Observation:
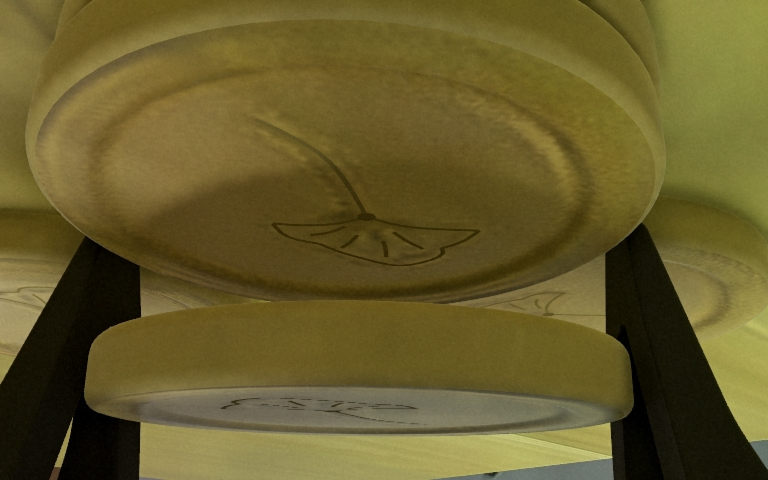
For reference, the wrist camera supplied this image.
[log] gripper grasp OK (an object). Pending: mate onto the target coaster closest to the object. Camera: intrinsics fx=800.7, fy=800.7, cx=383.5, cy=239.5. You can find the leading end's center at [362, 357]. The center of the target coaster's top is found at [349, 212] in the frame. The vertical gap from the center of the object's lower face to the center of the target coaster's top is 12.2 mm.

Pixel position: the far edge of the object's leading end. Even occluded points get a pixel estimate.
[358, 389]

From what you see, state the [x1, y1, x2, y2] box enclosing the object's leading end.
[91, 298, 627, 390]

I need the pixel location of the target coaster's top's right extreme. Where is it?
[648, 222]

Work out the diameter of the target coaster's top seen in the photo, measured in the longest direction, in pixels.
643

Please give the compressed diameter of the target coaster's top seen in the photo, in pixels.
298

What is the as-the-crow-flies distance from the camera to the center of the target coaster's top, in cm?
10.5 cm

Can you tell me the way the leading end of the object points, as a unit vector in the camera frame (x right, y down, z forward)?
[0.01, -0.95, 0.30]

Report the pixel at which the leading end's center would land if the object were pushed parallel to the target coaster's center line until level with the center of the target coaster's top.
[364, 283]

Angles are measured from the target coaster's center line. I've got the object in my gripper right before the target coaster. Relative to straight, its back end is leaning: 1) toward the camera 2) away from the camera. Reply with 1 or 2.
2

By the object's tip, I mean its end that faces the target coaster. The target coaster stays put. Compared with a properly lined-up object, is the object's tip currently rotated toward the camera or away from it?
The tip is rotated 6° toward the camera.

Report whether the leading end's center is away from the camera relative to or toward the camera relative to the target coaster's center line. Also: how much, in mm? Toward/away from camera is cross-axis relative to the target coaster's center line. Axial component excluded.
26.1 mm away

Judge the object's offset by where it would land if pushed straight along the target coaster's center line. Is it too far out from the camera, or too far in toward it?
Too far out from the camera, 26.1 mm.

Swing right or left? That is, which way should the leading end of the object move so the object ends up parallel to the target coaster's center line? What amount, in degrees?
1° right
